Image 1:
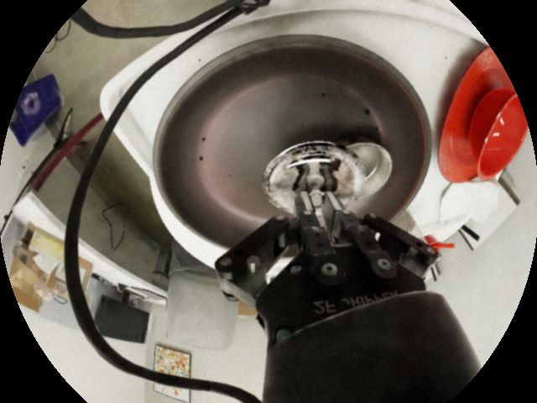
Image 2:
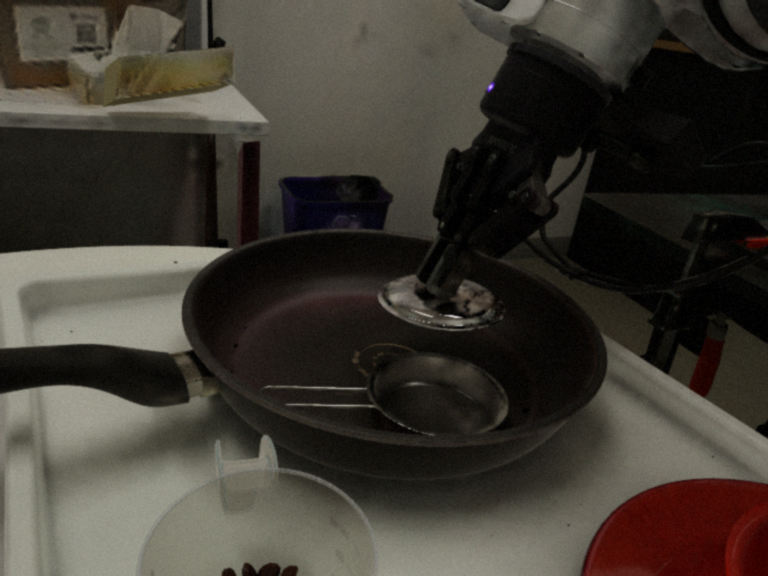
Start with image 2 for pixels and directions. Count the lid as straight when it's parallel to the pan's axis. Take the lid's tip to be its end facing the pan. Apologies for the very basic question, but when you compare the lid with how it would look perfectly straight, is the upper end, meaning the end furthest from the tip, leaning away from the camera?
Yes

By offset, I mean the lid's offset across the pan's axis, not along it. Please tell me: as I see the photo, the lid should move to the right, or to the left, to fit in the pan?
To the left

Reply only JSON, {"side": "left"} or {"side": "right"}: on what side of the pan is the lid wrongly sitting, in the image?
{"side": "right"}

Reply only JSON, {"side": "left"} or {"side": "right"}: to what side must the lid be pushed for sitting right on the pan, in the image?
{"side": "left"}

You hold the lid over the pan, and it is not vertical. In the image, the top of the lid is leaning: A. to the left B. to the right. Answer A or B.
A

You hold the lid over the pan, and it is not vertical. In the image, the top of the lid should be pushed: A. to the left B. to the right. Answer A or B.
B

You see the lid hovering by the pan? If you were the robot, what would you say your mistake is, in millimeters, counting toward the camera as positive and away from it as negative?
-4.6 mm

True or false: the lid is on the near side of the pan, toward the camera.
False

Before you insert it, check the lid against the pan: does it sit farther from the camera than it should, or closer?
Farther
